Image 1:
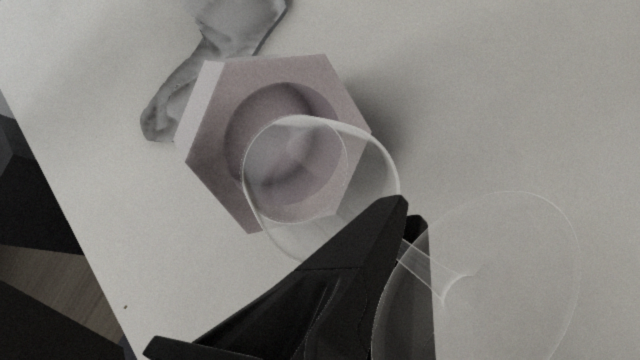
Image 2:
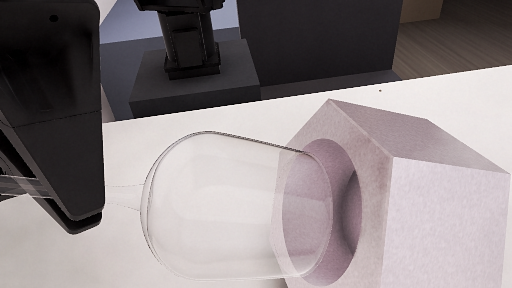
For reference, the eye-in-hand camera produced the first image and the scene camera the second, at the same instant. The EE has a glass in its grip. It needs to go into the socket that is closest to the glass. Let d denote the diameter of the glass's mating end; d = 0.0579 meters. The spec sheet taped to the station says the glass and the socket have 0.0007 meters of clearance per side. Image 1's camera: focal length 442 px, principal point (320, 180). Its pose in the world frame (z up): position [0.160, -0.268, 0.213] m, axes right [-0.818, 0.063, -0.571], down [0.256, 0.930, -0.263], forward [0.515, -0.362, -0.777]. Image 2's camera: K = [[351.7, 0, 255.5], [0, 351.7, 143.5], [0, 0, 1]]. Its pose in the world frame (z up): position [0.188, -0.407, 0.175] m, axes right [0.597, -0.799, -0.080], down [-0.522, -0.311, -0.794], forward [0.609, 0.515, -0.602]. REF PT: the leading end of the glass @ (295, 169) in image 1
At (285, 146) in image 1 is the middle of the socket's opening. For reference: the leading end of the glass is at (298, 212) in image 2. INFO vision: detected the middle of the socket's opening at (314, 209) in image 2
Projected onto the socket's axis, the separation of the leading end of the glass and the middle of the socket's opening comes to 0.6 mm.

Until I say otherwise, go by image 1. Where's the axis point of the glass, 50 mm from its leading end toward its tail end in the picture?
(336, 201)
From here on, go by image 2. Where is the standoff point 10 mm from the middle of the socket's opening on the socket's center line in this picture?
(293, 207)
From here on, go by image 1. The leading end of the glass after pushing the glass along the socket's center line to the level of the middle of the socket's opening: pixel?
(294, 169)
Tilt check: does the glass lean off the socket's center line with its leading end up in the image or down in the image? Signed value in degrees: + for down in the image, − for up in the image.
0
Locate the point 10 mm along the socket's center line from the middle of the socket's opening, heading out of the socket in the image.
(292, 150)
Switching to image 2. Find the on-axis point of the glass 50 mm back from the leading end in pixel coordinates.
(186, 201)
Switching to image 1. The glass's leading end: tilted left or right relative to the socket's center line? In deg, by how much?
right, 1°
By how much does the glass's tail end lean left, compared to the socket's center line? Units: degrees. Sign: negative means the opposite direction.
1
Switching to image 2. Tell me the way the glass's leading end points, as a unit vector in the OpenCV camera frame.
[0.92, 0.15, 0.36]
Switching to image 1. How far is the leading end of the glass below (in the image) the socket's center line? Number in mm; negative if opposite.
12.0
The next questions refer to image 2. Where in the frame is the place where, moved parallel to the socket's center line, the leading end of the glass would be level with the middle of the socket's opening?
(299, 212)
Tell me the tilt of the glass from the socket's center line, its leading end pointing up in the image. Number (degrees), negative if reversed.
-1
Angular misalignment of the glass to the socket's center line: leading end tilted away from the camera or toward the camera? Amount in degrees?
0°
